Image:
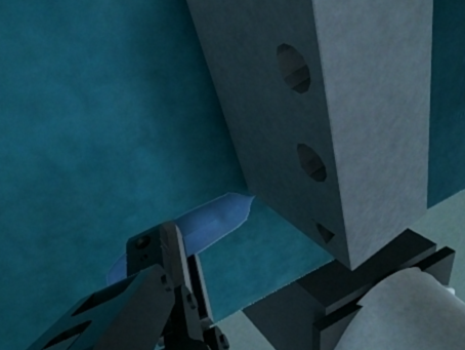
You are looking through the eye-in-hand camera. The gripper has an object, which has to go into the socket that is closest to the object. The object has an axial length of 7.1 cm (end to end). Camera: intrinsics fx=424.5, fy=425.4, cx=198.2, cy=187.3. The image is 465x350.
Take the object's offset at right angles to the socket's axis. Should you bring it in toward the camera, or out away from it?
In toward the camera
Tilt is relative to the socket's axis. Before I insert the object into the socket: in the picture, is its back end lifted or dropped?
Lifted
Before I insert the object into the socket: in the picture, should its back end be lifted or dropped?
Dropped
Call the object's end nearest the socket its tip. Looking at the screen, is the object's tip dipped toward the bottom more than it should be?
Yes
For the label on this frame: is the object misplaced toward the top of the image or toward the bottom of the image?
Top
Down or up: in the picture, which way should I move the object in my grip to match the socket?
down
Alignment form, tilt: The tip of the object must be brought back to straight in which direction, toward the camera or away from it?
The tip must be brought back 11° away from the camera.
